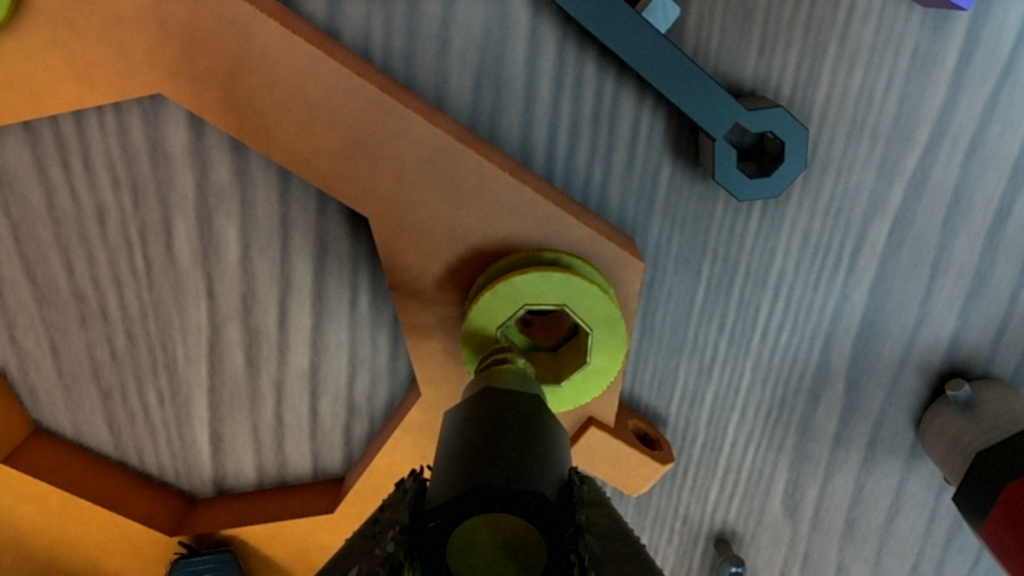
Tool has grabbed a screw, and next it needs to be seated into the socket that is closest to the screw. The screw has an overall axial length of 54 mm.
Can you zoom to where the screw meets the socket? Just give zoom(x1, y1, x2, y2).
zoom(330, 280, 620, 570)
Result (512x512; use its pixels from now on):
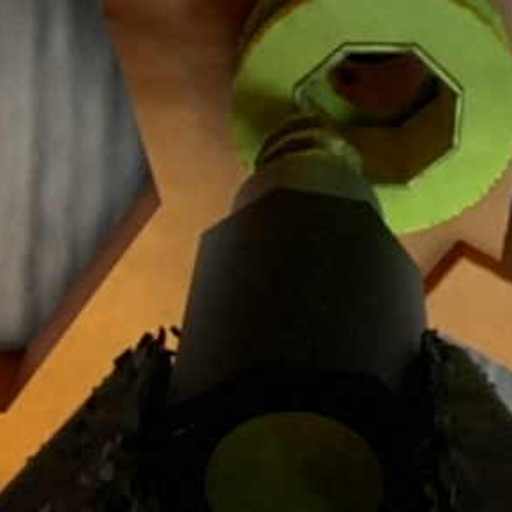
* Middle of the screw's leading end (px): (309,155)
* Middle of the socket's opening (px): (376,119)
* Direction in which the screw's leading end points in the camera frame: [0.01, -0.33, 0.94]
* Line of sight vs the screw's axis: 26.3°
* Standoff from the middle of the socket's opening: 2 mm
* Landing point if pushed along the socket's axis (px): (309,145)

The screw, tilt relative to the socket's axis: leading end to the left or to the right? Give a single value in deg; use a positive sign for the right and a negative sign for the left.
0.5

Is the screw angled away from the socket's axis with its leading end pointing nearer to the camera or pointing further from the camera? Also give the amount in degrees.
Further, 6.4°

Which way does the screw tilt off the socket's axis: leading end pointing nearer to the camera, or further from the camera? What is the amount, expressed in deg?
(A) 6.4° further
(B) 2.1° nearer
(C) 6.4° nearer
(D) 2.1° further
A

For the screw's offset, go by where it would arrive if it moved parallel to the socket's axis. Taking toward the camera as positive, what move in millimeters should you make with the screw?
3 mm

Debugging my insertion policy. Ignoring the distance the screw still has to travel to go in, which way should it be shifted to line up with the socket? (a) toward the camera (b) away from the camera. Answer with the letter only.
a
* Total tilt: 6.4°
